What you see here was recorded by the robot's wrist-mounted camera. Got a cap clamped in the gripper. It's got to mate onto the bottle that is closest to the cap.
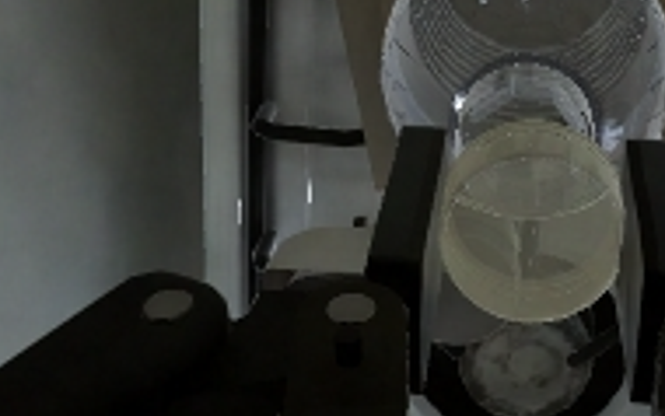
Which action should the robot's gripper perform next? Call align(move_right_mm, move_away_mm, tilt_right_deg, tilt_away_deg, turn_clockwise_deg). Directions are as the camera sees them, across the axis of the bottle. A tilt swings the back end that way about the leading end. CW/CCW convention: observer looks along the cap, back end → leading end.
align(-1.4, -0.1, -1, 1, 0)
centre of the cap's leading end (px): (532, 205)
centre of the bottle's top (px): (525, 150)
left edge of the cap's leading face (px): (441, 204)
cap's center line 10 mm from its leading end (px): (533, 232)
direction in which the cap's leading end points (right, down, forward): [-0.02, -0.32, 0.95]
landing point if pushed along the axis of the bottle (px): (533, 151)
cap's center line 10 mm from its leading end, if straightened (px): (532, 234)
